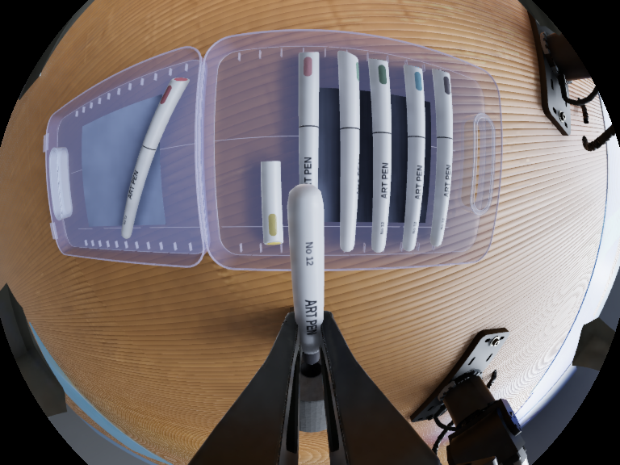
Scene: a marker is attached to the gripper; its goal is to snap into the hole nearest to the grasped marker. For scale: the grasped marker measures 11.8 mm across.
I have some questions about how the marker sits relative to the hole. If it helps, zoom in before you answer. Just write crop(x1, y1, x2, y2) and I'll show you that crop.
crop(250, 300, 360, 410)
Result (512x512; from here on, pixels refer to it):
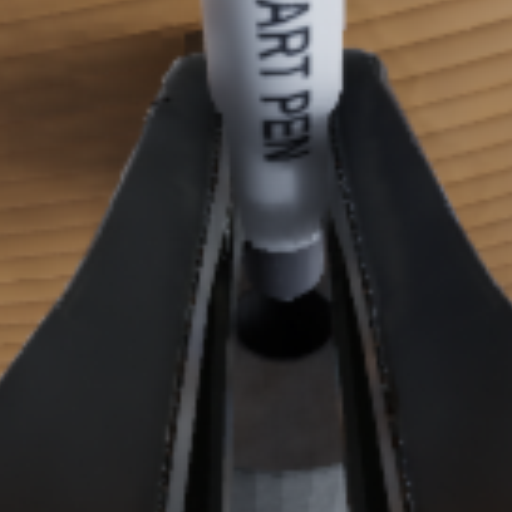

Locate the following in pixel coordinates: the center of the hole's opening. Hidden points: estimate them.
[283, 319]

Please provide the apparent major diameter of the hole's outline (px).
104

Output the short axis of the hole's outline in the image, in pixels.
76

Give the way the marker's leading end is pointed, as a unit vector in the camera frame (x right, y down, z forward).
[0.01, 0.85, 0.53]

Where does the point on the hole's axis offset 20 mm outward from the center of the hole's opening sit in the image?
[284, 210]

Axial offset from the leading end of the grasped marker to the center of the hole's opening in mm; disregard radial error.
1 mm

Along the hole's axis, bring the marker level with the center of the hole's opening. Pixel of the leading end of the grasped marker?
[284, 298]

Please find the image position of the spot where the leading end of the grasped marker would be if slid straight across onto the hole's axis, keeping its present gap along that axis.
[283, 316]

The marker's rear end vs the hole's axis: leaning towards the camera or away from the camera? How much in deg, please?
15 degrees towards

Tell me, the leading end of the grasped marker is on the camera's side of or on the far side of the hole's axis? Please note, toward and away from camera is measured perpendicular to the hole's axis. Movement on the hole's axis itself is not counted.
Far side

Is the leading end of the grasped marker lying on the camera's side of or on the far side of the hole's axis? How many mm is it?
3 mm to the far side

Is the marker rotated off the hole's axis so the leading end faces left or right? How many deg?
1 degree right

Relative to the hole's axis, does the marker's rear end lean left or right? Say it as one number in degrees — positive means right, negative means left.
-1
